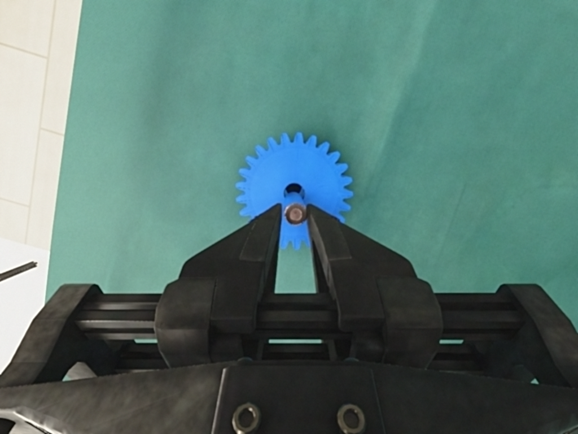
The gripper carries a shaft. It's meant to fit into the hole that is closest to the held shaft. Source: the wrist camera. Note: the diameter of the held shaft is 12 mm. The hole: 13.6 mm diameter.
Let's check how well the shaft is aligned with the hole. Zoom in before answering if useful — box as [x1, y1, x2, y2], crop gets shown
[240, 140, 340, 240]
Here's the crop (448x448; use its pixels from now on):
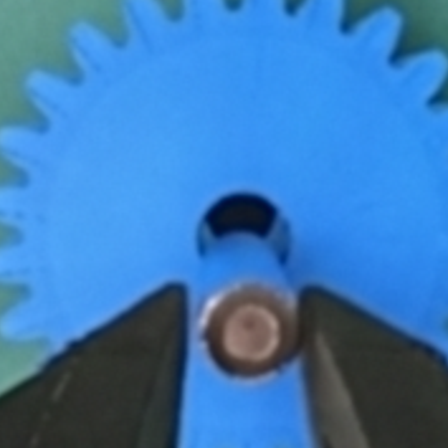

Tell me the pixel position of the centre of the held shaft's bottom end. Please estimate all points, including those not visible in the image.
(239, 270)

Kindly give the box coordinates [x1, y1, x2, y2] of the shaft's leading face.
[200, 232, 278, 309]

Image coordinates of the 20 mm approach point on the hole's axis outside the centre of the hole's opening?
(246, 254)

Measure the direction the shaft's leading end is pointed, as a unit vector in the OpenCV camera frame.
[-0.01, -0.20, 0.98]

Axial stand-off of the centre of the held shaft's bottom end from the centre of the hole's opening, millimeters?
Hard to tell when looking along the axis: roughly 0 to 7 mm. A side view would help.

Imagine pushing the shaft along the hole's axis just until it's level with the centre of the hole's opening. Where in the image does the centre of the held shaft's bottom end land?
(239, 269)

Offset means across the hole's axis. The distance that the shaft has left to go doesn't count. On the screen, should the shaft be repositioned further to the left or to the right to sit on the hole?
It should be repositioned further to the right.

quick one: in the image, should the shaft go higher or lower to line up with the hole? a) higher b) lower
a

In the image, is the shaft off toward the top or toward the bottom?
Bottom

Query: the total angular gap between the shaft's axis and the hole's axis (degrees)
1°
